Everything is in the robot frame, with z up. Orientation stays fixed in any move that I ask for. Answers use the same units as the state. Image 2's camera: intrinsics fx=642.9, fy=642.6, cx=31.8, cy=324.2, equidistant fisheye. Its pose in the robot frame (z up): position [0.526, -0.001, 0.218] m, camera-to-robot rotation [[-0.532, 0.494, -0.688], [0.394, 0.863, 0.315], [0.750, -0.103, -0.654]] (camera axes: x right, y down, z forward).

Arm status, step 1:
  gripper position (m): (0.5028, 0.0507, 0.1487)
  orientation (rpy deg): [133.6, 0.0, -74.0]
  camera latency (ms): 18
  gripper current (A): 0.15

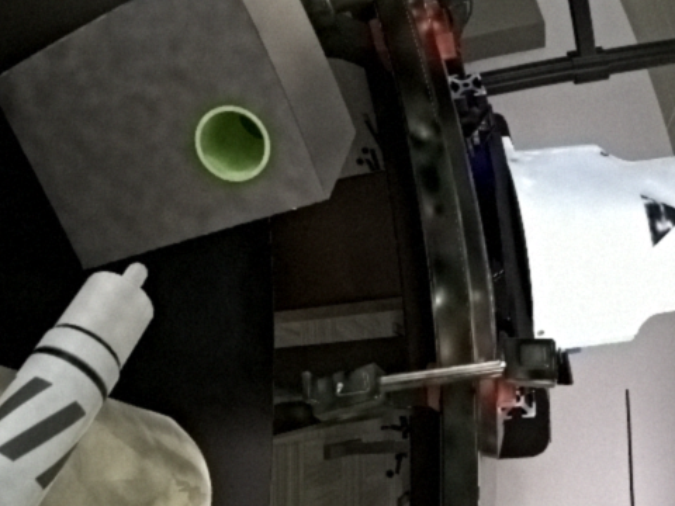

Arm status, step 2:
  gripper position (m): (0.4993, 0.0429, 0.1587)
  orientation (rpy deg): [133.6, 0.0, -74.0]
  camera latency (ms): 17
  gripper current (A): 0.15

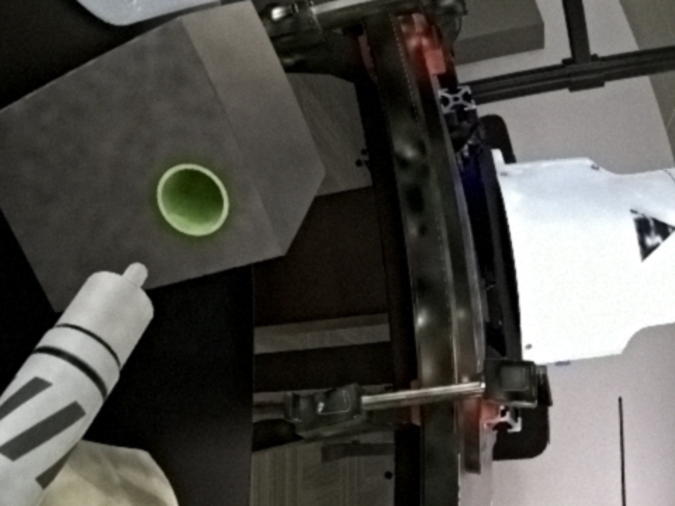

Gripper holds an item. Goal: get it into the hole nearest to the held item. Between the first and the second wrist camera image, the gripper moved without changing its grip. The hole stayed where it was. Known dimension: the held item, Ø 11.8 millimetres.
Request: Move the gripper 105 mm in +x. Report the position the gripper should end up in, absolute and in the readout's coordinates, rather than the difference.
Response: (0.6043, 0.0429, 0.1587)

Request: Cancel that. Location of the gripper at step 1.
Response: (0.5028, 0.0507, 0.1487)
